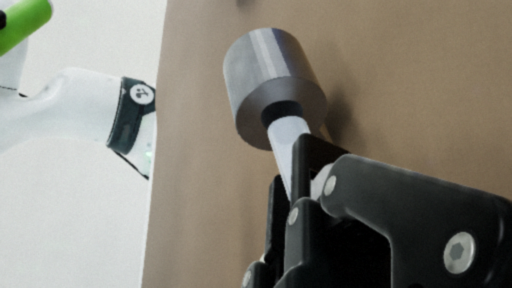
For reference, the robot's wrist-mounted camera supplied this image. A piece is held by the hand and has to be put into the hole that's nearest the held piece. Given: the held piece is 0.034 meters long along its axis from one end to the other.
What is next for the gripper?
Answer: Shift the piece 3.1 mm further from the camera. Then slide it straight in.
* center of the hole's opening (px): (282, 116)
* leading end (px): (287, 131)
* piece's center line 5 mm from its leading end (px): (290, 139)
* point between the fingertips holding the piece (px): (309, 169)
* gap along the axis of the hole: 12.5 mm
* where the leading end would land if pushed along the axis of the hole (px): (280, 111)
